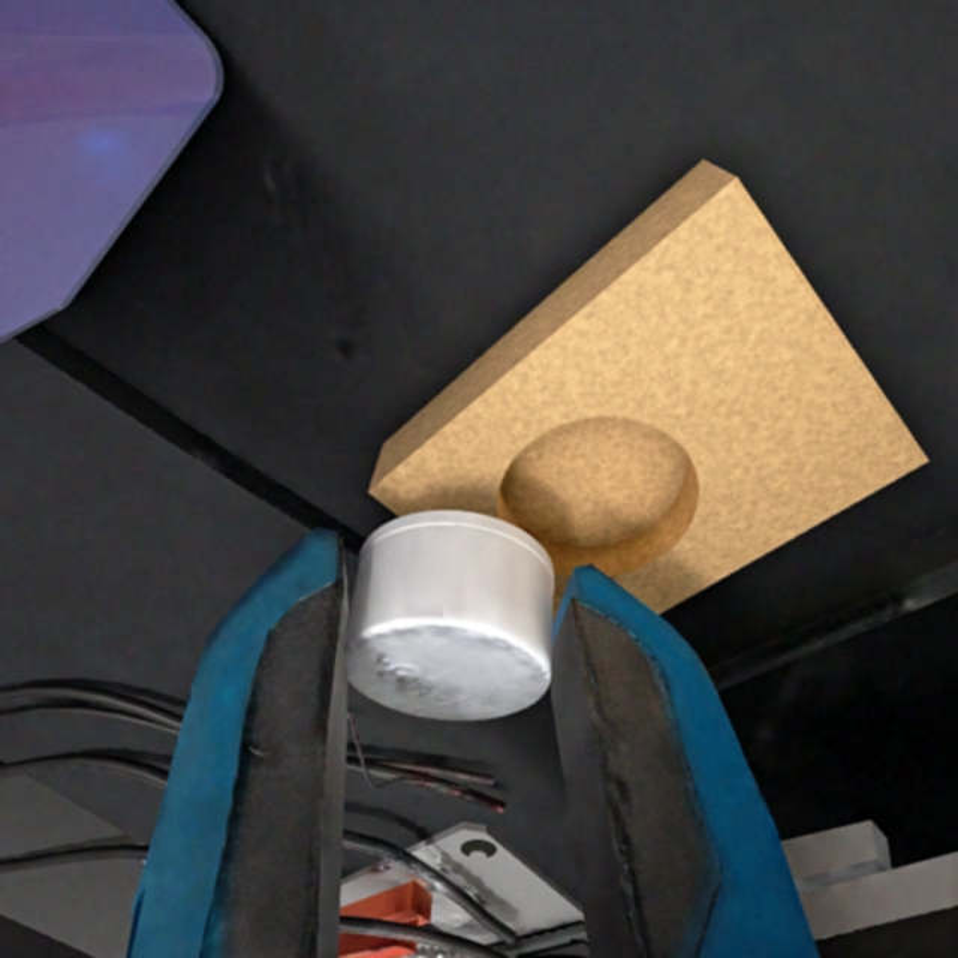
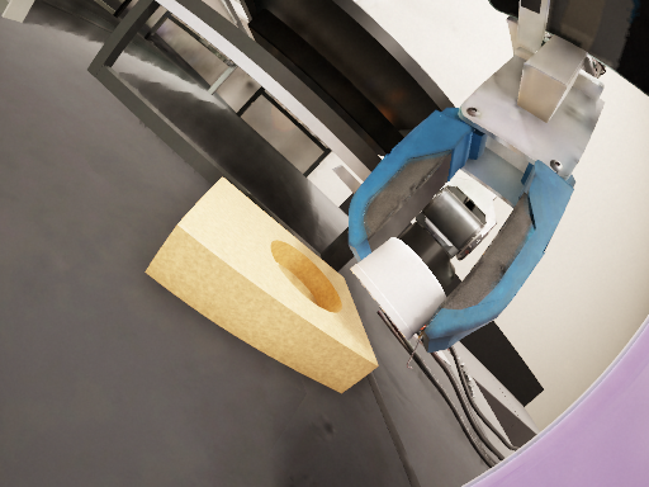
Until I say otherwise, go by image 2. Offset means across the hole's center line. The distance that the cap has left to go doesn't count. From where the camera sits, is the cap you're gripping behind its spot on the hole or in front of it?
Behind
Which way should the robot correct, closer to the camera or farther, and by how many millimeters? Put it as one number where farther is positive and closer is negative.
-1.7 mm
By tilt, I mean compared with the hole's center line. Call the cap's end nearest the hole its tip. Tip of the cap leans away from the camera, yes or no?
No
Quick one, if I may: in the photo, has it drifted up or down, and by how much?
Down, 31.2 mm
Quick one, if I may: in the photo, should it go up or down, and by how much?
Up, 31.2 mm
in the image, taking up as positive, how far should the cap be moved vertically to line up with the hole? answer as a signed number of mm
+31.2 mm
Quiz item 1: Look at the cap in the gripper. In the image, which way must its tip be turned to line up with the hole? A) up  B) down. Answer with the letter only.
B
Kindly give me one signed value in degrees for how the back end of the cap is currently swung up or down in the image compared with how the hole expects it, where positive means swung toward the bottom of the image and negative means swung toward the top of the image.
+5°
